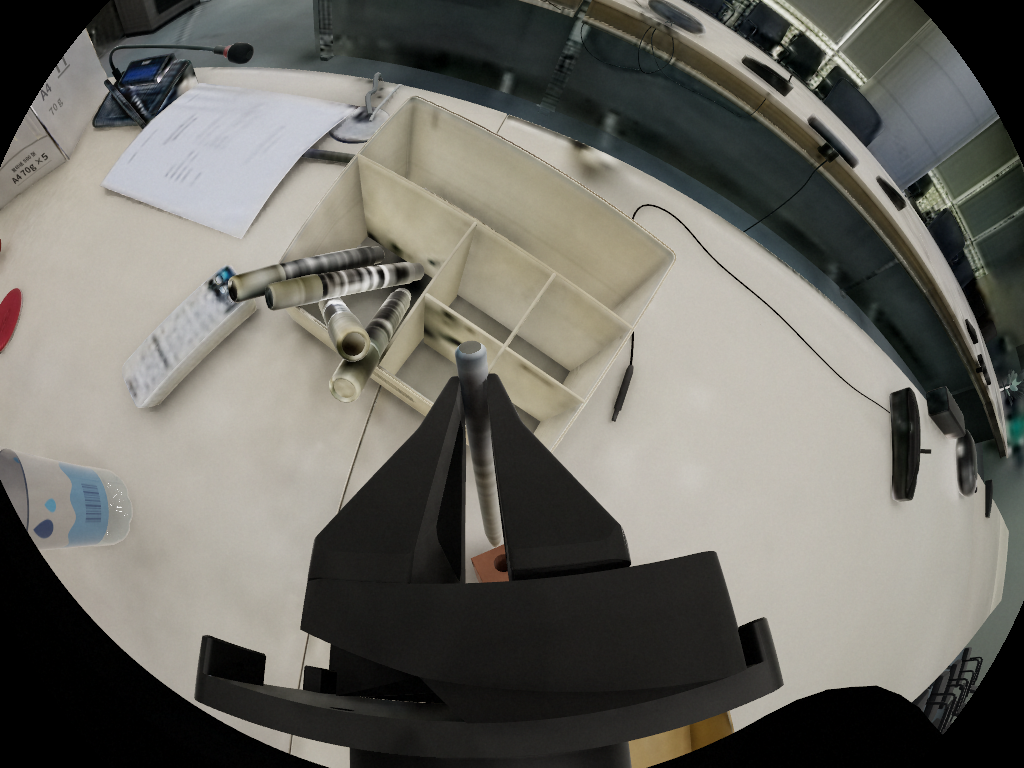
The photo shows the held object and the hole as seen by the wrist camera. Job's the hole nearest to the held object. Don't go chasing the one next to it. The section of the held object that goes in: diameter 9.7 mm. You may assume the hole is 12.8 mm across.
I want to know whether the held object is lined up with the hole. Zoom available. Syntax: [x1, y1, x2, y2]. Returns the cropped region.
[440, 500, 550, 610]
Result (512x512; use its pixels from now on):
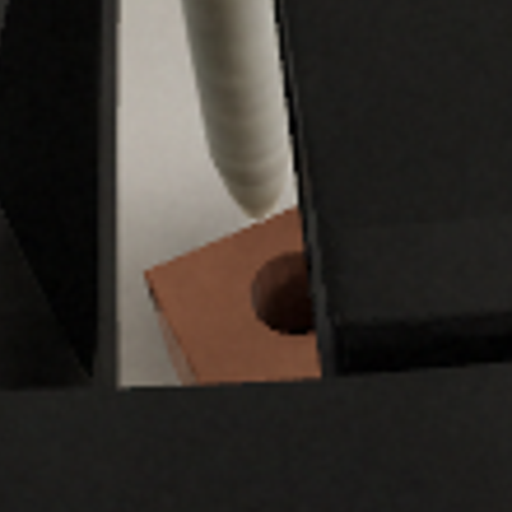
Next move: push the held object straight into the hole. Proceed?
Not yet. Move the held object 3 mm right and 2 mm away from the camera. Then slide it straight in.
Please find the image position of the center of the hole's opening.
(296, 293)
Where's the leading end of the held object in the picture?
(258, 201)
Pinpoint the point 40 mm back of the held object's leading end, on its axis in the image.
(235, 39)
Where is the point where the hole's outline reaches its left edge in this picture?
(249, 299)
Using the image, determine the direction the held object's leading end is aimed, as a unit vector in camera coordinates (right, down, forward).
[0.02, 0.75, 0.66]
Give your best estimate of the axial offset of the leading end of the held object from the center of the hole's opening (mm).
37 mm
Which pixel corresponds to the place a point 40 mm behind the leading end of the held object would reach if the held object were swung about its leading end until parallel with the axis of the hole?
(234, 40)
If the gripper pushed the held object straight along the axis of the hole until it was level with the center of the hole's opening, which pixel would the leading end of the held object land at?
(275, 308)
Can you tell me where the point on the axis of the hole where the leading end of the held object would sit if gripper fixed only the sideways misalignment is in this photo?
(282, 184)
